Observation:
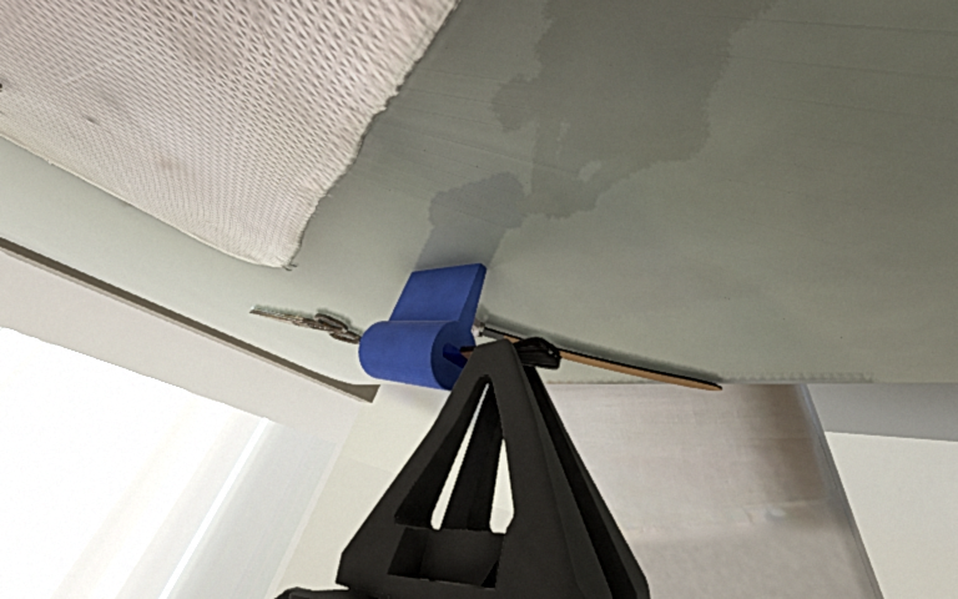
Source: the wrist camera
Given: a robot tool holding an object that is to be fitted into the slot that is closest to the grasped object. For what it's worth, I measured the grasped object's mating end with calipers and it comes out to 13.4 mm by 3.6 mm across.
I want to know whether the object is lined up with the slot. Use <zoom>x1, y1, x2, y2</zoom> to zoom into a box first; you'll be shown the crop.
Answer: <zoom>420, 270, 570, 420</zoom>
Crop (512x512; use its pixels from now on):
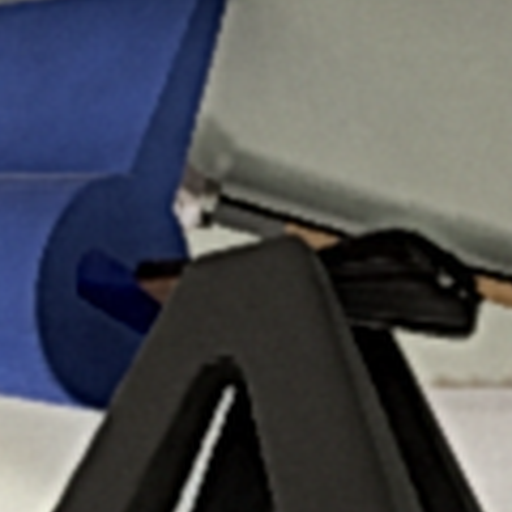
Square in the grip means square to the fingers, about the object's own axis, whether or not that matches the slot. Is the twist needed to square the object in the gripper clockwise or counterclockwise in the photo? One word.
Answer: counterclockwise
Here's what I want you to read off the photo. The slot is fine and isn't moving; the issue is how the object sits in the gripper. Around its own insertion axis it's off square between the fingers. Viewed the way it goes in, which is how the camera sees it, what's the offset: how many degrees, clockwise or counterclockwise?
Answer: 6 degrees clockwise
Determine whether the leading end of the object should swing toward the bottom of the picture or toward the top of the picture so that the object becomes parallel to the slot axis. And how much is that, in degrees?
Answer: 5° up
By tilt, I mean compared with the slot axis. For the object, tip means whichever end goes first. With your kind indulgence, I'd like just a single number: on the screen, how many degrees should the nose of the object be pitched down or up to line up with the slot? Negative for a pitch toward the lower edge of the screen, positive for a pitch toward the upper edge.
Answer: +5°
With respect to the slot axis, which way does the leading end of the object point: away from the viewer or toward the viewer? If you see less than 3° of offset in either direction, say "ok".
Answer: ok
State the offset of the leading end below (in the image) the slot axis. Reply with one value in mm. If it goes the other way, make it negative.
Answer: -0.3
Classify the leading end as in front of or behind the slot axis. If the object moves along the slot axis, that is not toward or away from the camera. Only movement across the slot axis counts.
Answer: behind
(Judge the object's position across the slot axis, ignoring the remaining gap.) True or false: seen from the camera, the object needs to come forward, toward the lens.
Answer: True
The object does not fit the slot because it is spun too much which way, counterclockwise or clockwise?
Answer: clockwise
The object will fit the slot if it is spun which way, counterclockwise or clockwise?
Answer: counterclockwise
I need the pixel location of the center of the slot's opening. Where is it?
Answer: (120, 292)
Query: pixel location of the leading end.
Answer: (159, 293)
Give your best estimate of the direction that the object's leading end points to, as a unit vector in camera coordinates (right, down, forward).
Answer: [-0.79, 0.12, 0.60]
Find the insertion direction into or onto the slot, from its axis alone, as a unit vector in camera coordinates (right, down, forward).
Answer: [-0.78, 0.04, 0.62]
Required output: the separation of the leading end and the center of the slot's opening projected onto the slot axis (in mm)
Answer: 2.0
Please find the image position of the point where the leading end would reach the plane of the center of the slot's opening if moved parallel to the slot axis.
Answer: (147, 292)
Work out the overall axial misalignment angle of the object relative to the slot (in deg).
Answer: 5
